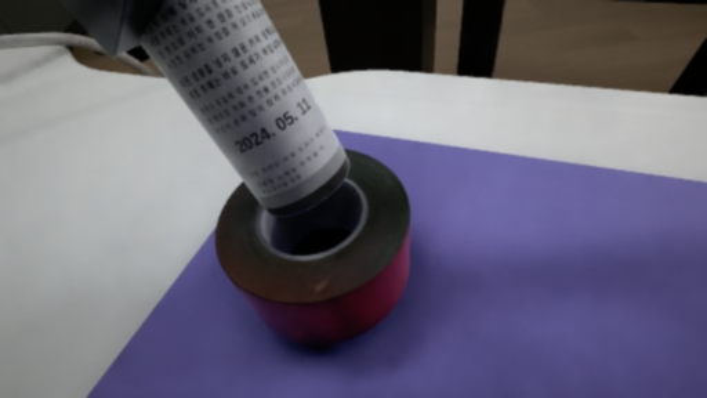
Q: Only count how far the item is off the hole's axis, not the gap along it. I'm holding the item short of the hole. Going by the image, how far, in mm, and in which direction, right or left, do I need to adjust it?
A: 2 mm, left

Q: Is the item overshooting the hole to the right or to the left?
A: right

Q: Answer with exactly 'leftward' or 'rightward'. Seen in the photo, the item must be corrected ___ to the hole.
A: leftward

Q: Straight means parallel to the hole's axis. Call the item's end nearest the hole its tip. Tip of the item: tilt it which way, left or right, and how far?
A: 15° to the left

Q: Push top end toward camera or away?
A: toward
